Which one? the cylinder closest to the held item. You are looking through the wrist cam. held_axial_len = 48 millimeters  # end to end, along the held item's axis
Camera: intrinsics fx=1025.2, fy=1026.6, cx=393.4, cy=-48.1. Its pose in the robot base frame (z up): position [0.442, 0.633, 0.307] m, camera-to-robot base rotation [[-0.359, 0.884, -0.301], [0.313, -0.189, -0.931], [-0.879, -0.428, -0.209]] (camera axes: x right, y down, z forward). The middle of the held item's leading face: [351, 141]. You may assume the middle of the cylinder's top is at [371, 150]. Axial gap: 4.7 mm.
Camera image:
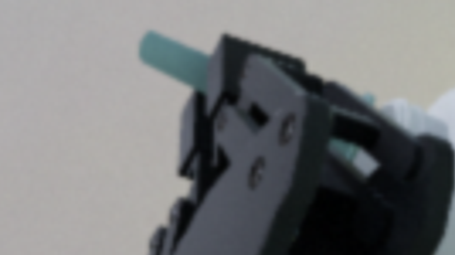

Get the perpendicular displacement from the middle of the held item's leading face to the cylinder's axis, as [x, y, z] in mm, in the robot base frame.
[0.1, 0.1, 0.0]

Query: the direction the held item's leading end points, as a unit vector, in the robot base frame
[0.03, 0.06, -1.00]

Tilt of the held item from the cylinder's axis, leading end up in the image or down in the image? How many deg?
1.1° down

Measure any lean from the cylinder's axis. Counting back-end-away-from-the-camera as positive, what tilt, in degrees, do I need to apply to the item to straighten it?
-3.5 degrees

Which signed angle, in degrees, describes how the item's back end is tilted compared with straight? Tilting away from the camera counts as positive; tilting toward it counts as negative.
+3.5°

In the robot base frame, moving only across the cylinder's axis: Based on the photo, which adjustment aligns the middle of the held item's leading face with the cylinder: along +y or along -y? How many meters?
Hard to tell from this view: probably between 0.0070 m -y and 0.0030 m +y. I'd look again from closer, or from another side.

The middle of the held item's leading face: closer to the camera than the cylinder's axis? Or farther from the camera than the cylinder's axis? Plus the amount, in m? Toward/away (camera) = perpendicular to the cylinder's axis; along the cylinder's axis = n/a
Unclear from this view: somewhere between 0.0070 m closer and 0.0050 m farther. A closer look or another angle would help.

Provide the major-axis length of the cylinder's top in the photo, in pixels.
113

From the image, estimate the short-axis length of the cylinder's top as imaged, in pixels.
30

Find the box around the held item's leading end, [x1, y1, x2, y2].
[328, 94, 375, 190]

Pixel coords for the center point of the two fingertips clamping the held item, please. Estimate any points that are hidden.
[243, 78]

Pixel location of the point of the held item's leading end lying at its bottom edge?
[329, 189]

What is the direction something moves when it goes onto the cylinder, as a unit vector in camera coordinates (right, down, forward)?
[0.88, 0.43, 0.21]

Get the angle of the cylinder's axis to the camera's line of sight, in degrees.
74.5

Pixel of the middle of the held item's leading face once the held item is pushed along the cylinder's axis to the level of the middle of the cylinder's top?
[371, 150]

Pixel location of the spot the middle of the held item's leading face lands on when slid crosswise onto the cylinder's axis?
[351, 141]
